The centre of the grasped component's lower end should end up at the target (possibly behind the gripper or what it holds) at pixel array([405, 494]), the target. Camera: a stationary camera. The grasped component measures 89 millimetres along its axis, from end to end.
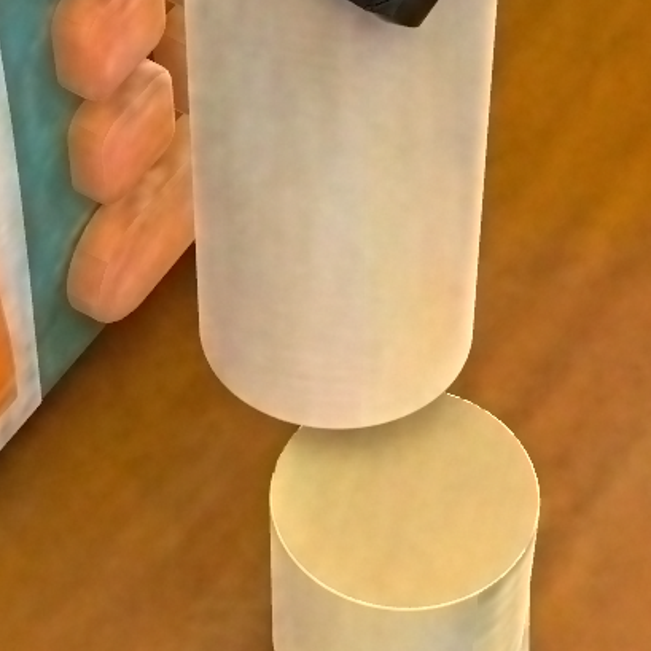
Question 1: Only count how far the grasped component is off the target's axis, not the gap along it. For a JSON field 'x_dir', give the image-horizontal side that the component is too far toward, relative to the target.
left
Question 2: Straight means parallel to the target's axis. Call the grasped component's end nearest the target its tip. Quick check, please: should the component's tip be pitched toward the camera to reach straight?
No
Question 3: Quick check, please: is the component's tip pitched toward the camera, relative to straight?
Yes
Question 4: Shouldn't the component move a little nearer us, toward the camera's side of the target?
Yes
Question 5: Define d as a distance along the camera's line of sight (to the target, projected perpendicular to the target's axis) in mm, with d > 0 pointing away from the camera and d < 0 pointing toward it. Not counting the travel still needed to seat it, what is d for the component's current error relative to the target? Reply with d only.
16.3
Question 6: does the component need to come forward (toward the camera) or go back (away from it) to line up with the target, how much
forward, 16.3 mm
